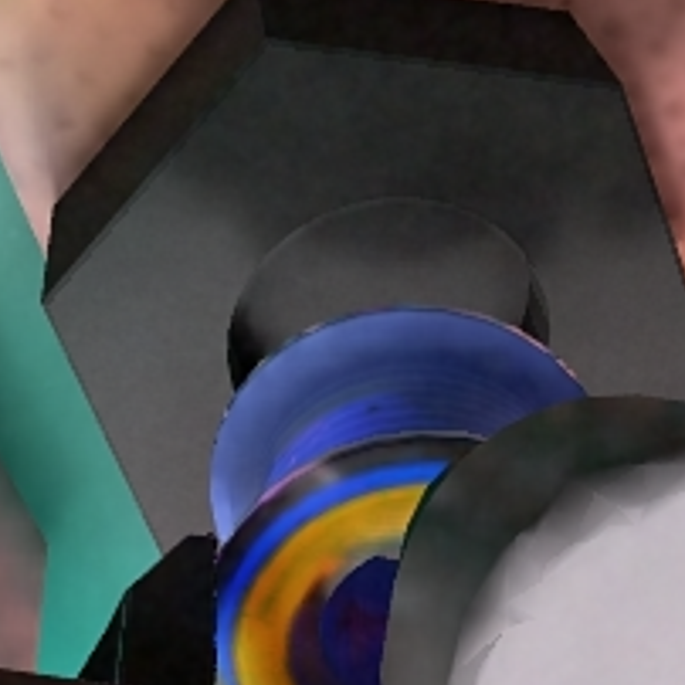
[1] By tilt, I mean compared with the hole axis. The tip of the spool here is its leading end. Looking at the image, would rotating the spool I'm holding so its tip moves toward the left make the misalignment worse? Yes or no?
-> No

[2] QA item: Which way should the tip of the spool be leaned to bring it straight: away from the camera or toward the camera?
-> The tip should be leaned 2° toward the camera.

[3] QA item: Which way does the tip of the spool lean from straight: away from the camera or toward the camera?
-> The tip leans 2° away from the camera.

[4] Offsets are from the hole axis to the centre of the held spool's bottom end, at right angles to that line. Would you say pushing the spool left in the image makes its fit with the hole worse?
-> Yes

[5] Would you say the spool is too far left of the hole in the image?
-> Yes

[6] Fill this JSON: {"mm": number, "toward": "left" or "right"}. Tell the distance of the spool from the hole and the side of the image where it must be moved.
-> {"mm": 1.8, "toward": "right"}

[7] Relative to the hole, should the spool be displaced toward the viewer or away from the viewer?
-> Away from the viewer
